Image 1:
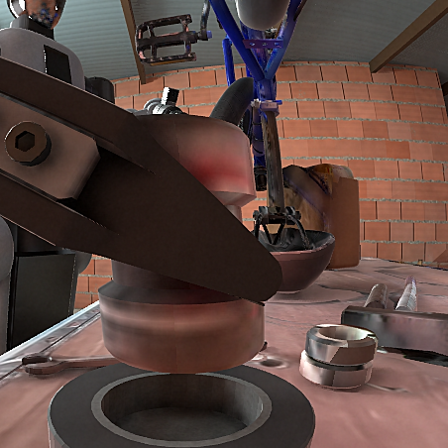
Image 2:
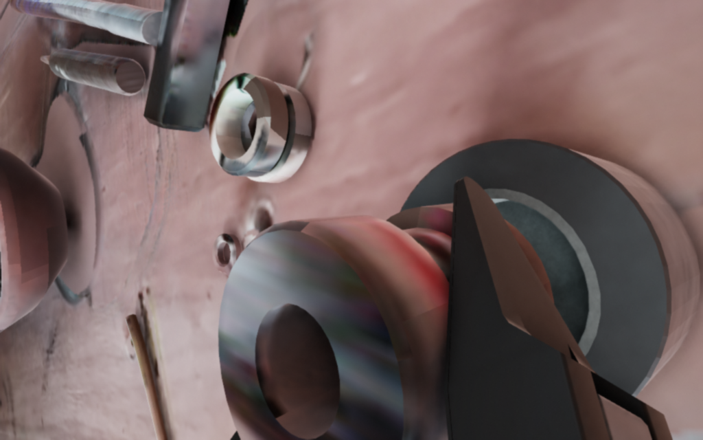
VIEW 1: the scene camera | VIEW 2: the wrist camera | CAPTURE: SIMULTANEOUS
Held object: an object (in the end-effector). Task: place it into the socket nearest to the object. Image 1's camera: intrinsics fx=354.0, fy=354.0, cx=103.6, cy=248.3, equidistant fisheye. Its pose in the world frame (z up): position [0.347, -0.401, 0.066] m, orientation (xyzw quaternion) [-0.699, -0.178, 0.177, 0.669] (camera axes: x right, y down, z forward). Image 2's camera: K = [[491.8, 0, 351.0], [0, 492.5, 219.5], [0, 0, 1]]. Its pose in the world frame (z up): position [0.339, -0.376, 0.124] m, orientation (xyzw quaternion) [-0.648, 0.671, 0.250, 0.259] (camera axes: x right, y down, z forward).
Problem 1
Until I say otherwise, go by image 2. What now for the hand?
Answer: It's lined up and straight, so push it straight in.
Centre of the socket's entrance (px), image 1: [182, 401]
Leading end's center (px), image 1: [184, 345]
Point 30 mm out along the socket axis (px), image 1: [188, 270]
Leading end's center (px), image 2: [465, 294]
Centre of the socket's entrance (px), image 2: [499, 285]
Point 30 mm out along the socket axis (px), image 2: [416, 303]
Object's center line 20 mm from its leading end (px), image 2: [404, 309]
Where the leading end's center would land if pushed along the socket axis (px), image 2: [498, 287]
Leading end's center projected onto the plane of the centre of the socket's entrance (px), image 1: [181, 400]
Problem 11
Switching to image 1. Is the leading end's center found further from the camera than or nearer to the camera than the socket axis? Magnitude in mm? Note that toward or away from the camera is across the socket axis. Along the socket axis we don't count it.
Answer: 0.3 mm further
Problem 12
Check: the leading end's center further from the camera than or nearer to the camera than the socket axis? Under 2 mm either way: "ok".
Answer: ok
